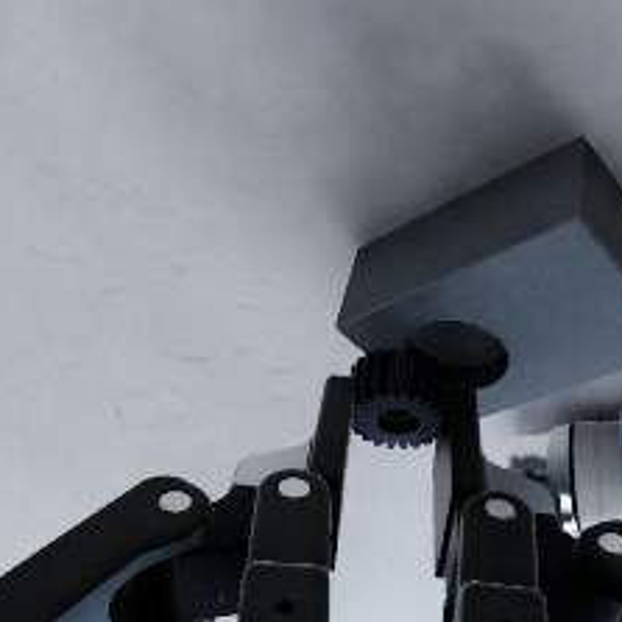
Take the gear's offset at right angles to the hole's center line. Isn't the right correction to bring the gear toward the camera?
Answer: Yes

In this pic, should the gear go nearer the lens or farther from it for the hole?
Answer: Nearer

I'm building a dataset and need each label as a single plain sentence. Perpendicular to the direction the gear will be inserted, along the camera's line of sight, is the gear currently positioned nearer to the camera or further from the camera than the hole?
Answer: It is positioned further from the camera.

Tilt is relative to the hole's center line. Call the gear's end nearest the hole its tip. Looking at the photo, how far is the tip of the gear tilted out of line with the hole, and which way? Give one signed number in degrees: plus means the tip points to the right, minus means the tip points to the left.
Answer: -5.7°

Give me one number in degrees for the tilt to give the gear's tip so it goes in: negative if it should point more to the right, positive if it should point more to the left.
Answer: -5.7°

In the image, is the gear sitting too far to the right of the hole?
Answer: No

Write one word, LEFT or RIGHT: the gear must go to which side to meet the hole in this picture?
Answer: RIGHT

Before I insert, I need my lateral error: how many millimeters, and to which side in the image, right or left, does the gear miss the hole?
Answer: 11 mm, left
